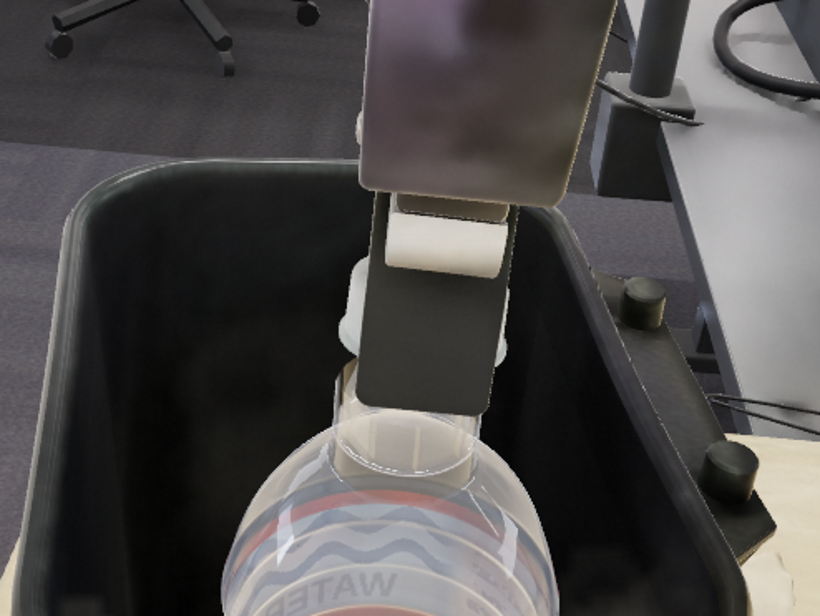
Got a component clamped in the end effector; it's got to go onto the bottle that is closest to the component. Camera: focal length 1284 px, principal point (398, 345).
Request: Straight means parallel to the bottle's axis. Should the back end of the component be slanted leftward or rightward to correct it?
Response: It should be slanted leftward.
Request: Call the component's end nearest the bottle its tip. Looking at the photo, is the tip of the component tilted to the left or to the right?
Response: To the left.
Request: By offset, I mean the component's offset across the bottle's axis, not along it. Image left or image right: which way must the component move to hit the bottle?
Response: Image left
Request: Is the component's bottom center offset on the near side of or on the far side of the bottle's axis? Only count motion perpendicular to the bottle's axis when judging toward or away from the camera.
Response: far side
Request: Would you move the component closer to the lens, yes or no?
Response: Yes
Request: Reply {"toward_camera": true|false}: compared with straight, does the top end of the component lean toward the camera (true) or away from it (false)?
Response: {"toward_camera": false}
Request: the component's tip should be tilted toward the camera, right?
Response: no
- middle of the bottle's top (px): (409, 388)
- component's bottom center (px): (422, 341)
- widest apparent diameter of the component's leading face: 168 px
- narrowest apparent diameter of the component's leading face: 67 px
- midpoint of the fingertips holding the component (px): (423, 362)
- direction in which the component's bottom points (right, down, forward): [-0.12, 0.91, 0.40]
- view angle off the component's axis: 67 degrees
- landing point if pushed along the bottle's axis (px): (420, 357)
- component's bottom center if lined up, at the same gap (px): (411, 371)
